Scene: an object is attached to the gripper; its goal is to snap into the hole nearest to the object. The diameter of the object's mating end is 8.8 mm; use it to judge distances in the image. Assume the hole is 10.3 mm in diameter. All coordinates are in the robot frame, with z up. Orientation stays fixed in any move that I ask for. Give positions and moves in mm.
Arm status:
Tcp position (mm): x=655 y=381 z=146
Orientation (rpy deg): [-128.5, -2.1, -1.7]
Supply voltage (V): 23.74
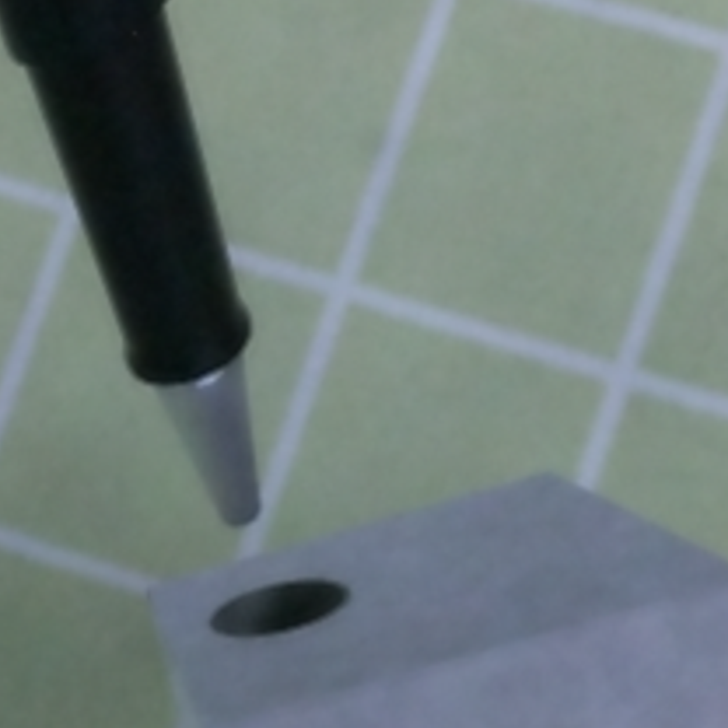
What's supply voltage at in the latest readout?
23.74 V
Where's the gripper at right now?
x=655 y=381 z=146
